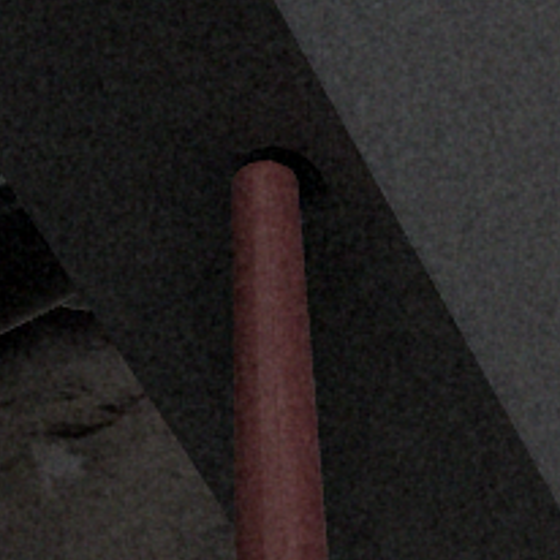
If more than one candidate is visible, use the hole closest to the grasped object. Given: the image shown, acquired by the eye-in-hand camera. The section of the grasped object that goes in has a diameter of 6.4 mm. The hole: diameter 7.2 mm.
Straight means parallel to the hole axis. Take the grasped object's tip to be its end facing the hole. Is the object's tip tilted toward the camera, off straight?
Yes.
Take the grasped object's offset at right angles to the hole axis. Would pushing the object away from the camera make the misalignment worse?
No
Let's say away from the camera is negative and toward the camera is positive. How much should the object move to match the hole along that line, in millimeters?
-3.1 mm
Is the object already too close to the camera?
Yes
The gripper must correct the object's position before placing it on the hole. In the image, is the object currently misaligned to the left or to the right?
To the left
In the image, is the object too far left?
Yes
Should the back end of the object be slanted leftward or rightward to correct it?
It should be slanted leftward.
